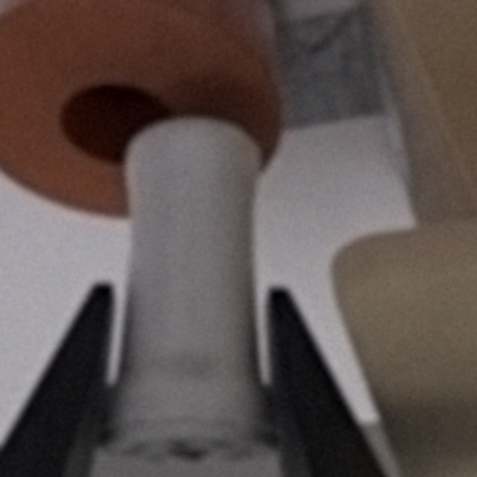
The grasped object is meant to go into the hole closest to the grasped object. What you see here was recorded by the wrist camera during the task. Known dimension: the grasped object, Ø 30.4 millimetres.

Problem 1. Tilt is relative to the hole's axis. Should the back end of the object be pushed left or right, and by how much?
Left, 3°

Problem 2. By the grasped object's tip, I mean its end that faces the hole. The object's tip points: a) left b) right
a

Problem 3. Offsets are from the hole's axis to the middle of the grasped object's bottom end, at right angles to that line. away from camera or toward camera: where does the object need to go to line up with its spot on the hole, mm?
away from camera, 11.3 mm

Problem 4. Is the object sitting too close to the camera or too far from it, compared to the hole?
Too close

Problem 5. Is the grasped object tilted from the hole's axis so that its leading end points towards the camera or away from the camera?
Towards
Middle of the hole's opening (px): (119, 126)
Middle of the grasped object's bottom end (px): (193, 152)
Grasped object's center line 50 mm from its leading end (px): (188, 412)
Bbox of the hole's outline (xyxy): [59, 83, 178, 165]
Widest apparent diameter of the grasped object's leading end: 129 px
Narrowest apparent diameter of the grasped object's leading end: 69 px
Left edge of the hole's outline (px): (59, 119)
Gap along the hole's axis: 14.8 mm
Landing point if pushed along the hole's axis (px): (196, 106)
